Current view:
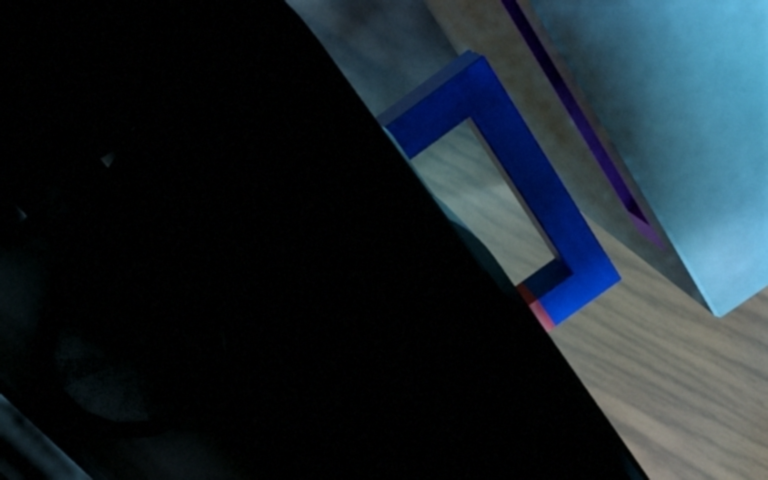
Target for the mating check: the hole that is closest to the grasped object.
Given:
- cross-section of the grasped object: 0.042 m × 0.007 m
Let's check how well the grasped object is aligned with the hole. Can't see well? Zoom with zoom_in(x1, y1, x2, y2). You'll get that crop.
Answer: zoom_in(310, 0, 740, 430)
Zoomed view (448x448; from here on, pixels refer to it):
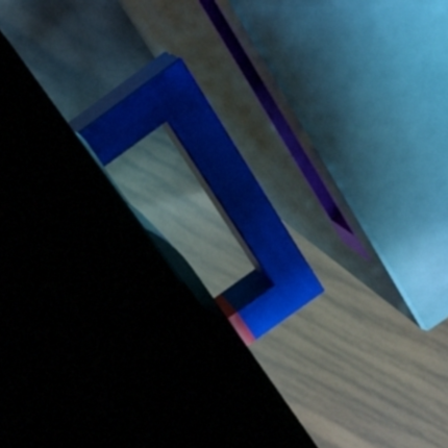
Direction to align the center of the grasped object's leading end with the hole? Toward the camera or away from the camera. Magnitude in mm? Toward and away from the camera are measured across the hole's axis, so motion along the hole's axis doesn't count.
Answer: 3.3 mm away
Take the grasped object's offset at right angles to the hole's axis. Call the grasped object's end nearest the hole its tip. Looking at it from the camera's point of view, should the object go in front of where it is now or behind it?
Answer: behind
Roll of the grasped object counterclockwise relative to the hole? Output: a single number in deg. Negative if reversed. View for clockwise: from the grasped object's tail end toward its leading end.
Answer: -2
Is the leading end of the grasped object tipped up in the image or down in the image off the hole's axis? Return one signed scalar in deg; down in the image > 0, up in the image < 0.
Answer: 0
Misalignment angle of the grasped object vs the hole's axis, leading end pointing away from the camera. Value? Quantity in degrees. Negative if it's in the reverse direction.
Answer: 1
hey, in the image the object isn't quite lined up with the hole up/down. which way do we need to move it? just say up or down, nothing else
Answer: up
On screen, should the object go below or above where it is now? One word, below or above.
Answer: above
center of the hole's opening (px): (275, 116)
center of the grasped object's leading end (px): (248, 175)
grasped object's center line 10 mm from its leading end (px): (191, 217)
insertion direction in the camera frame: [0.81, -0.58, -0.07]
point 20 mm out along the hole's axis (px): (163, 197)
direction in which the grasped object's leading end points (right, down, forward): [0.81, -0.59, -0.05]
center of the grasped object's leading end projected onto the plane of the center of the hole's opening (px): (299, 139)
